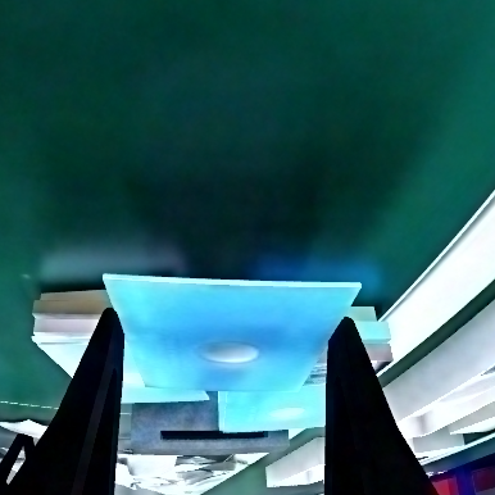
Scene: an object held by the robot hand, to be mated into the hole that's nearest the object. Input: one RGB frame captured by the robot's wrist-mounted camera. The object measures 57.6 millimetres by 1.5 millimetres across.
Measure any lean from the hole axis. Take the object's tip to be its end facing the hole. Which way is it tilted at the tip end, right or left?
right
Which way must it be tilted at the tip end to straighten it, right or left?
left
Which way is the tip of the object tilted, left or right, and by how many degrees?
Right, 2.0 degrees
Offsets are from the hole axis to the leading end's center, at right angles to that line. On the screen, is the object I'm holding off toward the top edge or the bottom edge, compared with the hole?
bottom
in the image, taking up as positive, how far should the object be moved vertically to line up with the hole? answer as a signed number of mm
+2.9 mm
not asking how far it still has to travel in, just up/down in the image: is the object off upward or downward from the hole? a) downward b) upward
a
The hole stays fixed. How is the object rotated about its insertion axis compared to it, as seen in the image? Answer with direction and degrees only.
clockwise 3.5 degrees
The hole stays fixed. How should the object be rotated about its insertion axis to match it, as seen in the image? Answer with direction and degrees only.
counterclockwise 3.5 degrees
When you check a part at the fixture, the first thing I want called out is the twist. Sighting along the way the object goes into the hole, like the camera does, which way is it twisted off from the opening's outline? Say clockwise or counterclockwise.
clockwise
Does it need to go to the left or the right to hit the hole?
right
